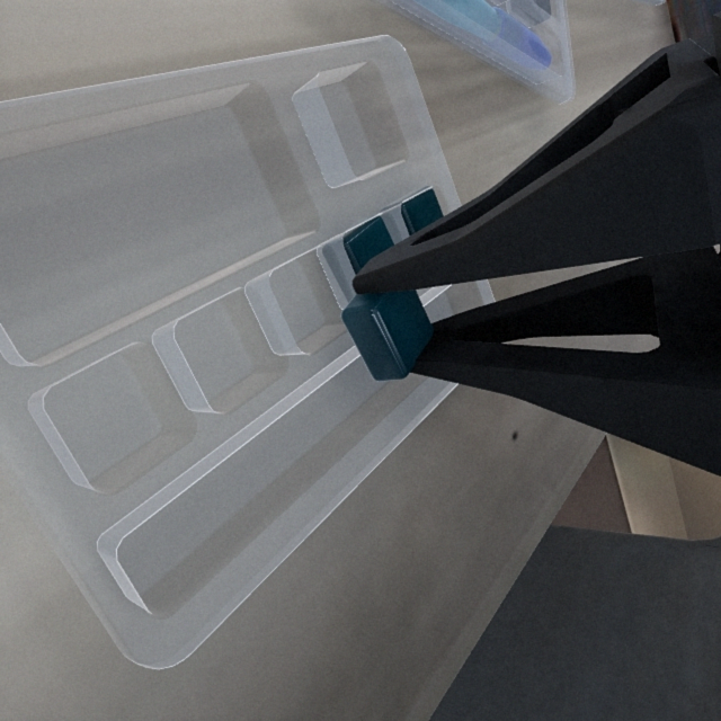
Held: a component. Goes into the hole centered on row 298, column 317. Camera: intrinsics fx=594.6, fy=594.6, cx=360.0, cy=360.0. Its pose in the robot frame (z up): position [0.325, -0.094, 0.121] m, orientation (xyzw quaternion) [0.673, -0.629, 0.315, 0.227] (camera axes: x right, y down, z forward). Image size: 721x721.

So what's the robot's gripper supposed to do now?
Tilt the component's back end 8° to the near side, pivoting on its leading end. Turn it 10° clockwise, as seen from its back end. Move the component 9.5 mm toward the top of the picture and 5.2 mm to the near side. Then push it straight in.
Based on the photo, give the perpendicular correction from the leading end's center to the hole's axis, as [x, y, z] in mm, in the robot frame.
[7.5, 7.9, 0.0]
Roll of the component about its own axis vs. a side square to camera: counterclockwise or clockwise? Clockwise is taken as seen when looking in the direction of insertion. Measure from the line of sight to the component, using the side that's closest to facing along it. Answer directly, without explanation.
Counterclockwise
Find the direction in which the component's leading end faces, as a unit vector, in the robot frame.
[-0.03, 0.14, -0.99]
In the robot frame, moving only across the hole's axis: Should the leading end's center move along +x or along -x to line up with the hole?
+x
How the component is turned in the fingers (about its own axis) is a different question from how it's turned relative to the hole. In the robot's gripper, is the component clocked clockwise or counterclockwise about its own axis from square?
Counterclockwise
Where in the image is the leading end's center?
(372, 326)
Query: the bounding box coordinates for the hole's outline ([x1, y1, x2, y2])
[265, 240, 362, 359]
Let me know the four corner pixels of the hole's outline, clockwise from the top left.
(265, 273), (329, 240), (362, 319), (304, 359)
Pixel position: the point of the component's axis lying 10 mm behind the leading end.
(407, 320)
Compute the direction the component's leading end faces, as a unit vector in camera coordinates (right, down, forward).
[-0.80, 0.10, 0.59]
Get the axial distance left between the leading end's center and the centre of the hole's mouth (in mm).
11.3
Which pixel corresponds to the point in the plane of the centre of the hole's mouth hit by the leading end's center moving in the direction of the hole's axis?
(340, 332)
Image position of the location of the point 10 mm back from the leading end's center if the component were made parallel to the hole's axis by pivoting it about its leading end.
(404, 320)
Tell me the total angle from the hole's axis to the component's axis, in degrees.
8
